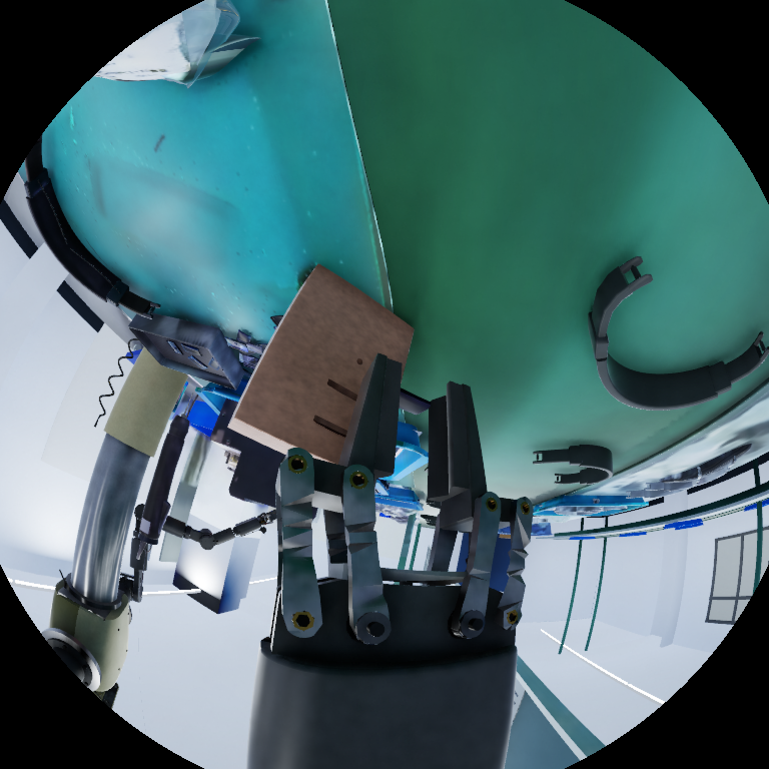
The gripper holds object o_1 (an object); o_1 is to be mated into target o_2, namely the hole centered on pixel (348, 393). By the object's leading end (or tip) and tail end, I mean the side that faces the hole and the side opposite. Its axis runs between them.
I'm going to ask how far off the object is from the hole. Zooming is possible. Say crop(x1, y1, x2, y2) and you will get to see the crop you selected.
crop(340, 350, 480, 490)
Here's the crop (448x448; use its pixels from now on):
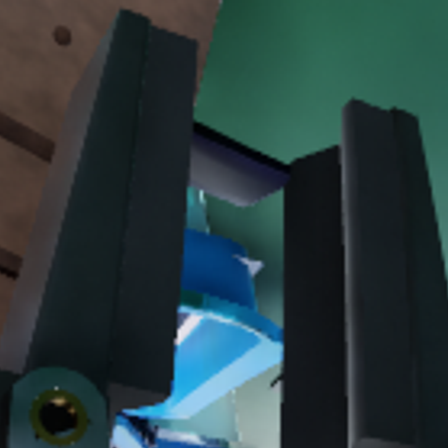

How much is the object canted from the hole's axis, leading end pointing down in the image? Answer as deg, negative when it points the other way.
8

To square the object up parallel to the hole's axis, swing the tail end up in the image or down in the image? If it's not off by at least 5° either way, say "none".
Down

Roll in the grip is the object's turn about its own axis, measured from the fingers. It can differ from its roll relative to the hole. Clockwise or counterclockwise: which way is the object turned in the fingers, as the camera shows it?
clockwise

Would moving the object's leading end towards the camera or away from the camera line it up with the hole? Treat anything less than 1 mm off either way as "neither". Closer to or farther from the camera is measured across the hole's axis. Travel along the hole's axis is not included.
Towards

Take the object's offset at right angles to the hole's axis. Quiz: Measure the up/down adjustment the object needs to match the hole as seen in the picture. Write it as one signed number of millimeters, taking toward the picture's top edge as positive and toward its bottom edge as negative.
+16.3 mm

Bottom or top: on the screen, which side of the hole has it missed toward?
bottom

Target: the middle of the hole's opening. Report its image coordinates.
(26, 138)

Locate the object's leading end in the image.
(178, 176)

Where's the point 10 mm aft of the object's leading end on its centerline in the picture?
(211, 156)

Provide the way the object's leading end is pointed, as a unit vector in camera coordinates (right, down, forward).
[-0.49, 0.38, 0.78]

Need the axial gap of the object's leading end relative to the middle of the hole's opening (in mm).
19.7

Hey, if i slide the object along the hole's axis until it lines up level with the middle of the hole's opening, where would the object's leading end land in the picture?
(114, 198)
